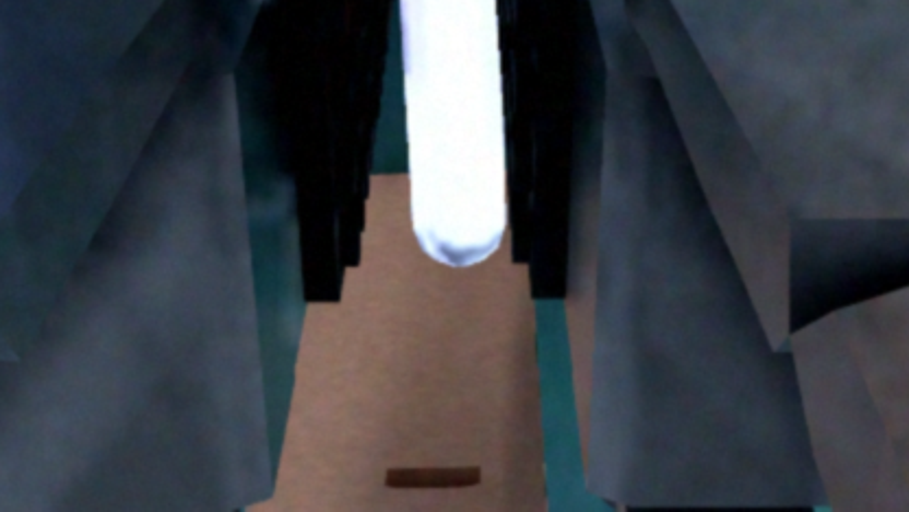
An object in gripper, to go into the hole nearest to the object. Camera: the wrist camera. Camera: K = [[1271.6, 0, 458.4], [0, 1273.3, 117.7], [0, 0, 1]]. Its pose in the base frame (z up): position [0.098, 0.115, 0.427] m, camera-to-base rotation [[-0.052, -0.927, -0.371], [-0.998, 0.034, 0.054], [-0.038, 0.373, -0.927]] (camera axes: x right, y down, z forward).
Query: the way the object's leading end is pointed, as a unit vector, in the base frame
[-0.99, 0.01, 0.15]
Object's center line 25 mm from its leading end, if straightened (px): [449, 53]
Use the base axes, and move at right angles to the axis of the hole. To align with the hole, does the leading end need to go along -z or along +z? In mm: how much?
+z, 2.5 mm
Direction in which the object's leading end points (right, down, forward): [0.04, 0.97, 0.23]
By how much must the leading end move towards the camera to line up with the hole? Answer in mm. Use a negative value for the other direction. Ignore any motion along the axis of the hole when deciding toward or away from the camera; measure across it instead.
2.1
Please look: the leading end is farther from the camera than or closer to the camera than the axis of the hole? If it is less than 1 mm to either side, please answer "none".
Farther
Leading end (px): [460, 262]
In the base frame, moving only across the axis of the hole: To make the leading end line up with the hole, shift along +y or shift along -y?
+y
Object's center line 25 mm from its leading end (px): [451, 44]
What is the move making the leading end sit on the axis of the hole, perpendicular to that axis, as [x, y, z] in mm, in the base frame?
[0.0, 4.5, 2.5]
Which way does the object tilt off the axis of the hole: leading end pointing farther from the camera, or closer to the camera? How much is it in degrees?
Closer, 9 degrees
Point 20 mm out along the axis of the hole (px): [423, 332]
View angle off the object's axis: 70 degrees
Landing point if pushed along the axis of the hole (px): [471, 464]
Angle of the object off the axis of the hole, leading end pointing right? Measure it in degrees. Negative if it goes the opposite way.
-1
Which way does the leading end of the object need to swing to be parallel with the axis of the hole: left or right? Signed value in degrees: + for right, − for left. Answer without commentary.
1
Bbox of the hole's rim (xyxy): [385, 466, 480, 488]
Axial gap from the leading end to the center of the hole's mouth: 27.5 mm
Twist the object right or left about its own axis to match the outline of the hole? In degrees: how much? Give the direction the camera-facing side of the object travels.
Left, 2 degrees
